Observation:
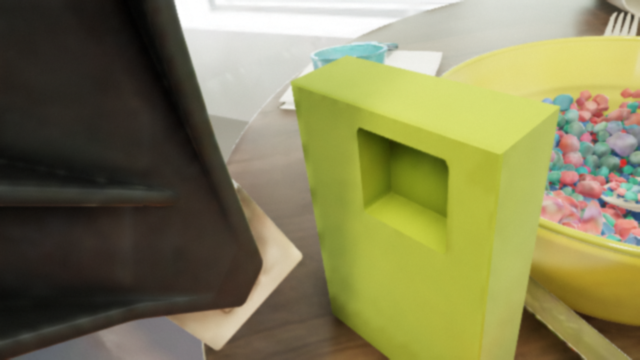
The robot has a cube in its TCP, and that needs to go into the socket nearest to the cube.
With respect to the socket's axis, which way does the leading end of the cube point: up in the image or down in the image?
Up
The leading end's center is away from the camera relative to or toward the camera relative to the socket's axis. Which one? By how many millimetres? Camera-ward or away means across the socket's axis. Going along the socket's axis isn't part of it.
Away, 6.7 mm
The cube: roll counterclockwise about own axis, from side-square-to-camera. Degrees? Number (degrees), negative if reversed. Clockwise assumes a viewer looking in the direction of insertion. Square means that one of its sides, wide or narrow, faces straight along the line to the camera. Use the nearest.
-34
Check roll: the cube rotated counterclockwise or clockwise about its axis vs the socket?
Counterclockwise
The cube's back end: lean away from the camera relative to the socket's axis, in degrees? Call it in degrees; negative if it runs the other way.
+19
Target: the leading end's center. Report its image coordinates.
[246, 198]
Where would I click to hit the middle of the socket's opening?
[400, 190]
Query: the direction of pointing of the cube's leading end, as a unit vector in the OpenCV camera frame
[0.70, -0.69, 0.19]
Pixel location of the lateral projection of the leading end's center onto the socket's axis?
[300, 263]
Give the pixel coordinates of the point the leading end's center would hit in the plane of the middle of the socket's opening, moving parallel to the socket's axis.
[348, 137]
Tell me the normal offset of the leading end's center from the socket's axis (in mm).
21.4 mm
